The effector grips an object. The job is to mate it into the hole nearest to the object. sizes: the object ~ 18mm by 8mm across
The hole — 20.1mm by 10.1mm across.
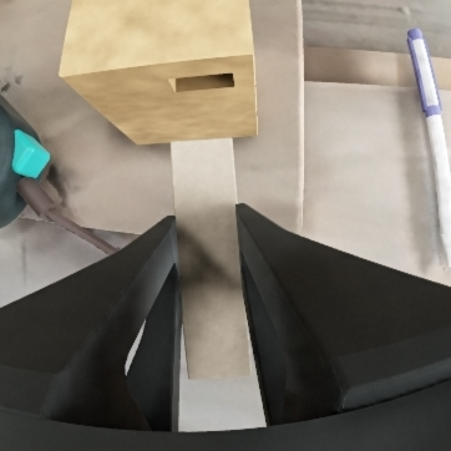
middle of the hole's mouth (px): (202, 82)
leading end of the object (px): (201, 142)
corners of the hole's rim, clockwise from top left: (167, 79), (232, 72), (235, 86), (175, 92)
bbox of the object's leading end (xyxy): [170, 137, 232, 147]
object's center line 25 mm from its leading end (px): (207, 226)
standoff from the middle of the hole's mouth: 20 mm

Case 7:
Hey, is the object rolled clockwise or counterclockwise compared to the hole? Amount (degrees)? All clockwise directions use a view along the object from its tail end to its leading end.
7° clockwise

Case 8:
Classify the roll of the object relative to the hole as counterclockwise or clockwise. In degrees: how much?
7° clockwise

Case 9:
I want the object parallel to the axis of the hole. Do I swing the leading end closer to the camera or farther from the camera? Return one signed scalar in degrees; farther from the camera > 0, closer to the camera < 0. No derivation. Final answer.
+2

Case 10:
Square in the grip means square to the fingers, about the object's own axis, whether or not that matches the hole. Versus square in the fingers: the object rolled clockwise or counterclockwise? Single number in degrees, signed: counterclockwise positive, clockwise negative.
-1

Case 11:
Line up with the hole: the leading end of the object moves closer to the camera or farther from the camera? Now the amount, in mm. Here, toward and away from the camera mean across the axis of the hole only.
0 mm

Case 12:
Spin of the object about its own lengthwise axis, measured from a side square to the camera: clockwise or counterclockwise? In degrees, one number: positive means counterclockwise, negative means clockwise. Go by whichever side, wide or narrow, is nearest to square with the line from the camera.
+1
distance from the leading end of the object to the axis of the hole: 1 mm
